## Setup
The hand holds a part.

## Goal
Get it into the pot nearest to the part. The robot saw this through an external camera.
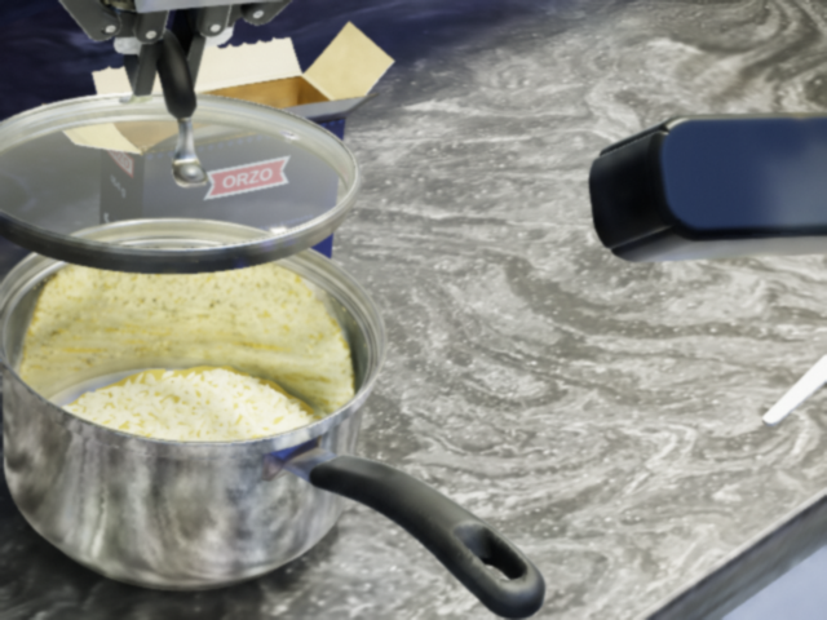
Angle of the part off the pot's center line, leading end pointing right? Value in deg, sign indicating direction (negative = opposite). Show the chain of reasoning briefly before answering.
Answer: Leading end at (162, 194)
50 mm back along its center line: (165, 84)
If it were straight, that would be at (169, 91)
The difference has a component of 5.3 px left
At about 2.41 px/mm, that's 5.3 / 2.41 = 2.2 mm
Its upper end leans asin(2.2 / 50) = 3° that way, so its leading end points right
Final answer: +3
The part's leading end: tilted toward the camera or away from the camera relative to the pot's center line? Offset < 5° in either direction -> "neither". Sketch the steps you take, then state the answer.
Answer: If it were straight, the part would be seen about 58° from end-on
It's seen about 66° from end-on
Its upper end leans 66 - 58 = 8° away from the camera, so its leading end points toward the camera
Final answer: Toward
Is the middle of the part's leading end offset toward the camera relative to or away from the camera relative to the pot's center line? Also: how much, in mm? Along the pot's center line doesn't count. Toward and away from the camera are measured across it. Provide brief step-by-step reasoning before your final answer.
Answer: Leading end at (162, 194), pot at (189, 324)
Gap along the axis ≈ 71.5 mm
Pushed straight in, it lands at (153, 332)
Its miss has a component of 10.4 px toward the camera
Scale that way ≈ 1.29 px/mm
Offset = 10.4 / 1.29 = 8.1 mm
Final answer: Toward, 8.1 mm
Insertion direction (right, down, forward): [-0.11, 0.83, 0.55]
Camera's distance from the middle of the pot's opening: 123.6 cm
